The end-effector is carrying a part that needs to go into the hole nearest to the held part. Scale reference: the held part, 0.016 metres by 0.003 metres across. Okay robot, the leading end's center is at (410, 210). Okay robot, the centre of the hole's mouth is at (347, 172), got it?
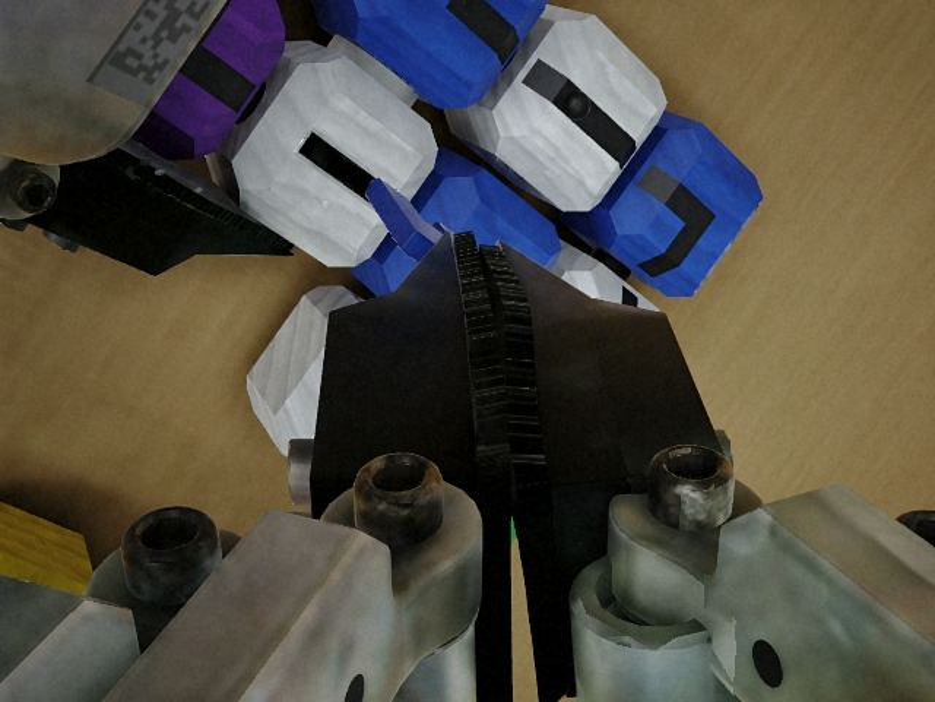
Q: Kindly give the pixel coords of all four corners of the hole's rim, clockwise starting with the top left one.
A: (313, 131), (393, 190), (379, 210), (298, 152)
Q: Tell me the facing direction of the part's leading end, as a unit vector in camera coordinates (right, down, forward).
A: [-0.29, -0.45, 0.84]
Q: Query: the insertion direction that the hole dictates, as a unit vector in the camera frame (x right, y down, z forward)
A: [-0.43, -0.37, 0.83]
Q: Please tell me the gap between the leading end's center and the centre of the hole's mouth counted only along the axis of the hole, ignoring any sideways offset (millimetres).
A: 27.7 mm
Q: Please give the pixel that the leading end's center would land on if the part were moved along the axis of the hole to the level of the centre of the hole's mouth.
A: (342, 164)
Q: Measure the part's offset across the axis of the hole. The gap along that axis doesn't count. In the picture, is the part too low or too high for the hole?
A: It's too high in the picture.
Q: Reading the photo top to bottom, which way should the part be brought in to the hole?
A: Toward the bottom
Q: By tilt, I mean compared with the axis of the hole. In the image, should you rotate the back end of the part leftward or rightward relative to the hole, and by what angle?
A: Rightward, 8°
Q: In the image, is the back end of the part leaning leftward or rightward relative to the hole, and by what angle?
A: Leftward, 8°
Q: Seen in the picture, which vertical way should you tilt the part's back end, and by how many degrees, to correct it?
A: Up, 4°
